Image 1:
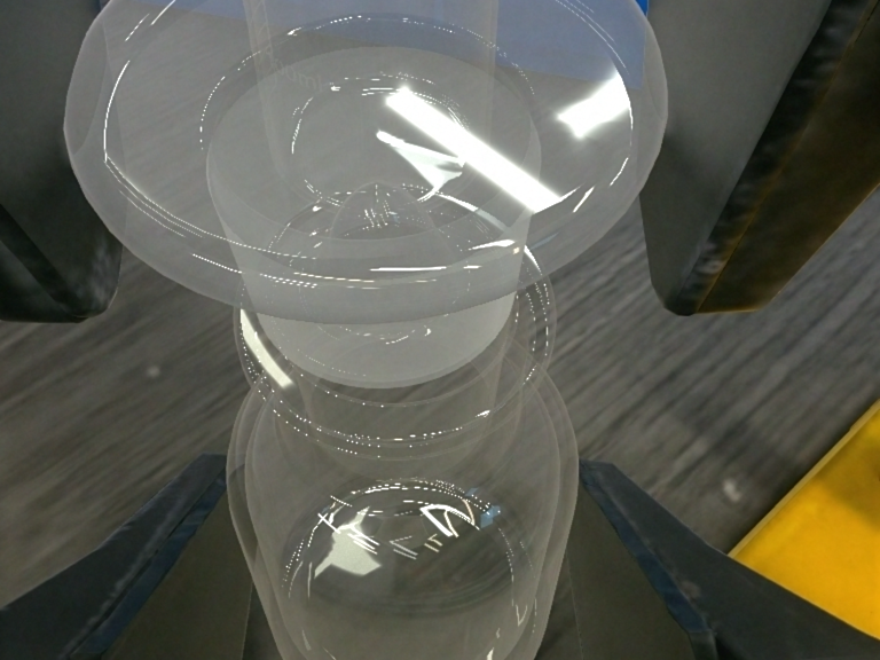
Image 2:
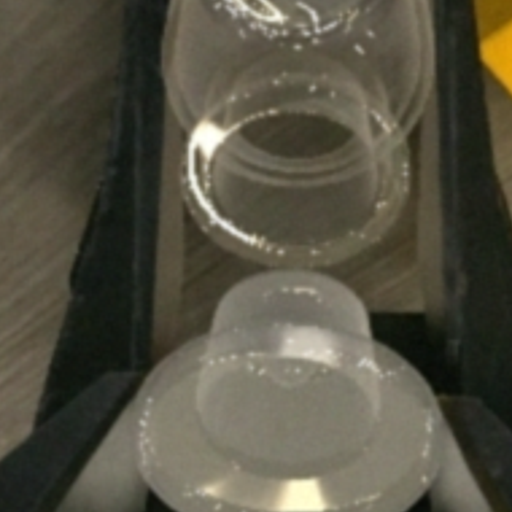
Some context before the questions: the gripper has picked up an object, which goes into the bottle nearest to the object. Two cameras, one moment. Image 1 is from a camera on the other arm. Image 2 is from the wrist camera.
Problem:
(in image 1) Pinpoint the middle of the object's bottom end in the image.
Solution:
(384, 279)
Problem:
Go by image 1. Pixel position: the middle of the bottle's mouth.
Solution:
(394, 302)
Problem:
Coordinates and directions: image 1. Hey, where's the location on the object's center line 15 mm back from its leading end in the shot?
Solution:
(373, 141)
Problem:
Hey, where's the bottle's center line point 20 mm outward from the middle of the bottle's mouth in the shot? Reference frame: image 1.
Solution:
(387, 160)
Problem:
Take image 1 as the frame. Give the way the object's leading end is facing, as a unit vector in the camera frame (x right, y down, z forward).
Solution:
[0.01, 0.60, 0.80]
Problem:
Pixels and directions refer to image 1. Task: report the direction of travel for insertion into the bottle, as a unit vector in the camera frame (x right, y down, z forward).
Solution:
[0.00, 0.59, 0.81]
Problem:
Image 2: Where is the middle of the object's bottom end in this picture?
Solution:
(291, 327)
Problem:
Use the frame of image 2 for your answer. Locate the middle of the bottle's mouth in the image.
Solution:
(294, 184)
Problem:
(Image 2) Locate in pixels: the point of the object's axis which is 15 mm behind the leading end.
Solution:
(287, 408)
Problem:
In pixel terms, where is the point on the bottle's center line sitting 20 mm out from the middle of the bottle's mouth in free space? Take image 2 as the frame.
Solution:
(292, 277)
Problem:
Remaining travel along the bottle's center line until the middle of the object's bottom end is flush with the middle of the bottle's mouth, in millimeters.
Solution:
18 mm
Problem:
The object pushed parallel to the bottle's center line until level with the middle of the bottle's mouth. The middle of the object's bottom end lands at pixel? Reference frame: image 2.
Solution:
(293, 245)
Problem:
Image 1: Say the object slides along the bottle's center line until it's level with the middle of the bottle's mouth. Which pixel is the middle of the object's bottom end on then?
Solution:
(392, 396)
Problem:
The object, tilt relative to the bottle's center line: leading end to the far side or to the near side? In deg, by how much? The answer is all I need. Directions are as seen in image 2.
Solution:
1 degree to the far side
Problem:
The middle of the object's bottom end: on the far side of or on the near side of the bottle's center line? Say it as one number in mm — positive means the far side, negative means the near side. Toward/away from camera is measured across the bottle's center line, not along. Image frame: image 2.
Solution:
11
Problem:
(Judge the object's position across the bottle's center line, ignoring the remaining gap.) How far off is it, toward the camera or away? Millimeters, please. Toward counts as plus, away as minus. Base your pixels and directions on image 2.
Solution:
-11 mm
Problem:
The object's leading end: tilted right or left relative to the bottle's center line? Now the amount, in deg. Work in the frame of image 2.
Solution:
1 degree right
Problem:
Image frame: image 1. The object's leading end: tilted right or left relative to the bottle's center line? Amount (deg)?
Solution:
1 degree right
